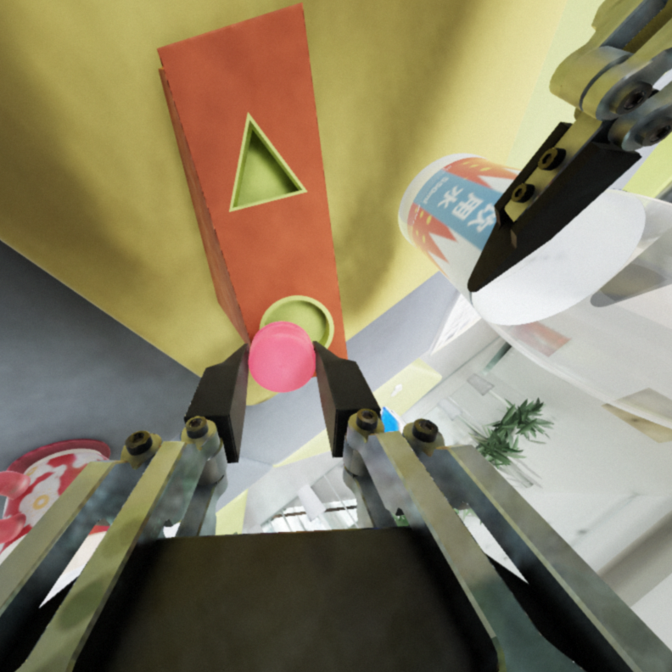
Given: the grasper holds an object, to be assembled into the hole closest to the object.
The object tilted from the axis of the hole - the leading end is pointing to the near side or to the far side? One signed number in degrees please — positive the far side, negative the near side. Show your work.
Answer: If it were straight, the object would be seen about 27° from end-on
It's seen about 27° from end-on
Its back end leans 27 - 27 = 0°
Answer: 0

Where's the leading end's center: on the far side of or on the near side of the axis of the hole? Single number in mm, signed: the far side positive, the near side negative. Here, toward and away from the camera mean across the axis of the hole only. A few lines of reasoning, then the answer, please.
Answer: Leading end at (281, 349), hole at (296, 332)
Gap along the axis ≈ 6.6 mm
Pushed straight in, it lands at (281, 343)
Its miss has a component of 10.4 px to the far side
Scale that way ≈ 1.68 px/mm
Offset = 10.4 / 1.68 = 6.2 mm
Answer: 6.2

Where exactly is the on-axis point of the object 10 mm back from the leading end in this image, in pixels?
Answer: (282, 358)

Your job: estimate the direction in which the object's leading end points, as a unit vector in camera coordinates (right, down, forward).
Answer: [-0.04, -0.44, 0.90]

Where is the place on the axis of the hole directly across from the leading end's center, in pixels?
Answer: (297, 337)

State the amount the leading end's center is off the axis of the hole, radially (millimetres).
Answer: 10.6
